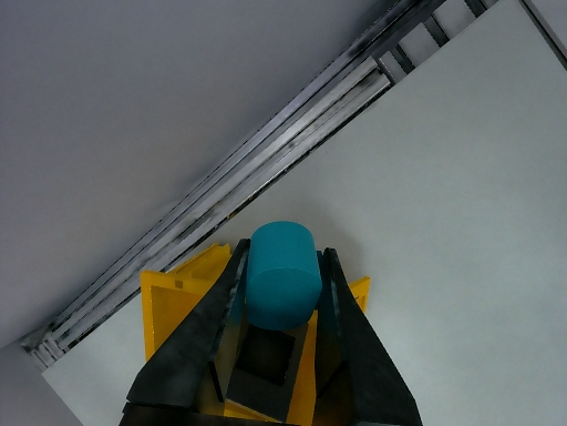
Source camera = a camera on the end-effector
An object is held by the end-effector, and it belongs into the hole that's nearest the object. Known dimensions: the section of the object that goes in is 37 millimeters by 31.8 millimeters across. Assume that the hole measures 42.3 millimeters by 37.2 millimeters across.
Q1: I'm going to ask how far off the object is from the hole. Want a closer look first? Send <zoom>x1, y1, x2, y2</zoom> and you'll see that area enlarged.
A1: <zoom>190, 190, 400, 400</zoom>
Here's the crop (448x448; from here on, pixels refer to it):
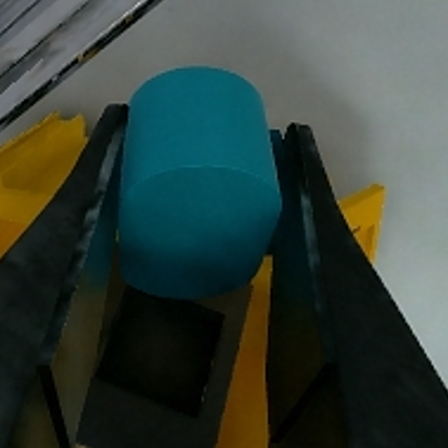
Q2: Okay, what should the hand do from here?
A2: Tilt the object's rear end 4° closer to the camera, pivoting on its leading end. Turn it 19° clockwise, as seen from its rear end. Move the object 3.5 mm left and 10.0 mm closer to the camera. Then guide it straight in.
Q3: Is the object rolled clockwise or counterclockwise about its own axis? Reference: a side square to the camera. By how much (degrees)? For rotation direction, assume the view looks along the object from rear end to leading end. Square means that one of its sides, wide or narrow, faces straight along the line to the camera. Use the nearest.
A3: Counterclockwise, 10°
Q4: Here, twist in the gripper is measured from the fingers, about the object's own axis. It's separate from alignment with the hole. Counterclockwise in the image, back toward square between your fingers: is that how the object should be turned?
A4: No
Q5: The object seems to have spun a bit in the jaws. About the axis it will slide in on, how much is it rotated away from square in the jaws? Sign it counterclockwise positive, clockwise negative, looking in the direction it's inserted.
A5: 6°
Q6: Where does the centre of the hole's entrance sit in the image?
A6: (160, 343)
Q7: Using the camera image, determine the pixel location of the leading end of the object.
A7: (183, 248)
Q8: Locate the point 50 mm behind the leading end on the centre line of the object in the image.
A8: (199, 148)
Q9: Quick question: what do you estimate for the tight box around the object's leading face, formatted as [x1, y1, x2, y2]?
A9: [158, 203, 209, 299]
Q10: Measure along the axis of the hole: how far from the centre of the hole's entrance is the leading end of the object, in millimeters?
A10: Unclear at this size: probably 44 to 68 mm. A closer look would settle it.
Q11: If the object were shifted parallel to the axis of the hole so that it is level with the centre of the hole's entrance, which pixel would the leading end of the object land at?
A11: (173, 317)
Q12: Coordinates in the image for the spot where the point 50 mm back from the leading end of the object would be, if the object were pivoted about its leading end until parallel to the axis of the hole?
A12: (196, 160)
